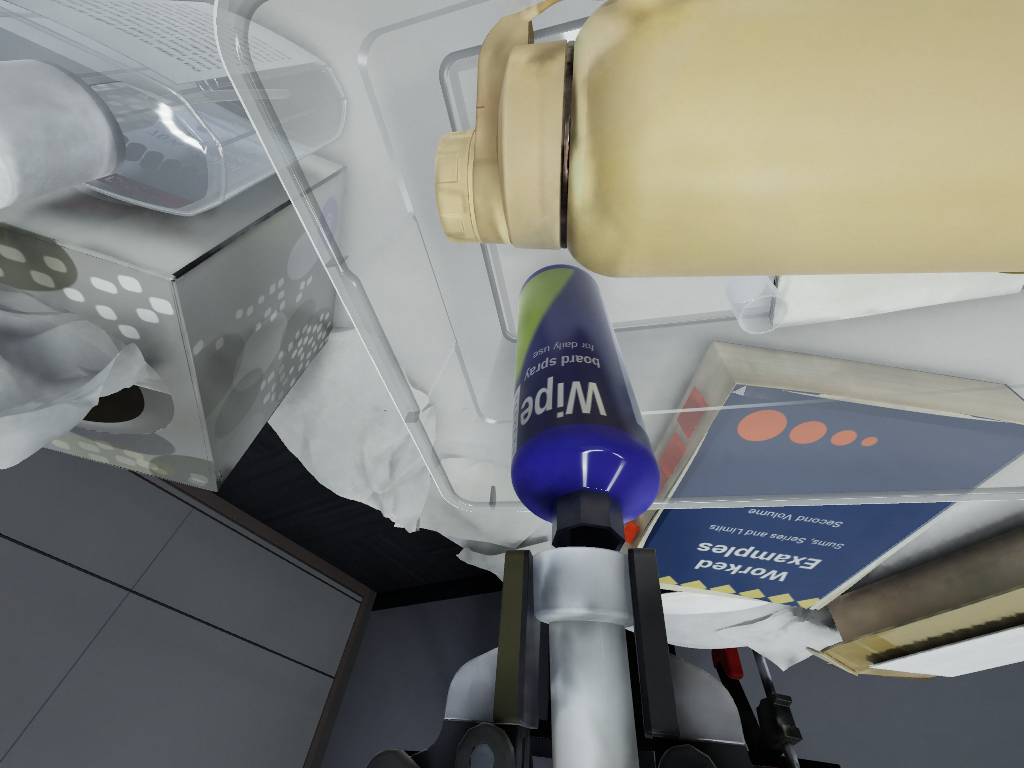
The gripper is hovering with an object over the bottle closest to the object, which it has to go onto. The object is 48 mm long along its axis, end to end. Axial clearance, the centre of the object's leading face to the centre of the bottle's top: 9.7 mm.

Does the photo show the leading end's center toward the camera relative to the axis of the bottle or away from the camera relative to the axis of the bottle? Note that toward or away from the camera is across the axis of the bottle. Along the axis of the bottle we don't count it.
toward

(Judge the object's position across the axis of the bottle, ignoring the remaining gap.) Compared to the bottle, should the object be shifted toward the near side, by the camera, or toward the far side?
Toward the far side, 7.9 mm.

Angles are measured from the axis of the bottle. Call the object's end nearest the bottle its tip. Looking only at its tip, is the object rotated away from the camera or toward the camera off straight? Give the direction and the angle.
Toward the camera, 13.4°

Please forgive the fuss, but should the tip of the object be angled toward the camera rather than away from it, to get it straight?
No

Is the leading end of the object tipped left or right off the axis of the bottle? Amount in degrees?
left, 0.3°

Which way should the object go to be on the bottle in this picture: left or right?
right

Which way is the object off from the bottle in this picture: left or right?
left

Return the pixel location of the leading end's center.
(582, 560)

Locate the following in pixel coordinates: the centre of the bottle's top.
(587, 542)

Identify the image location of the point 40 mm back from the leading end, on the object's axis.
(587, 745)

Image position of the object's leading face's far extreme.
(582, 571)

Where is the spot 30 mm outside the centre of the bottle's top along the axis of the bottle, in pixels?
(591, 651)

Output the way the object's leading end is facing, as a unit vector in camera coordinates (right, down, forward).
[0.06, -0.81, 0.59]

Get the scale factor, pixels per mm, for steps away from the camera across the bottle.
1.7

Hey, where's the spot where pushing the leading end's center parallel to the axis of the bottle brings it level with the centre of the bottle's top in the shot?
(581, 528)

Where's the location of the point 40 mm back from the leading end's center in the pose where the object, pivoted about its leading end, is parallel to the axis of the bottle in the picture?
(586, 742)

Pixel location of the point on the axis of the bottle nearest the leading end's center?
(588, 573)
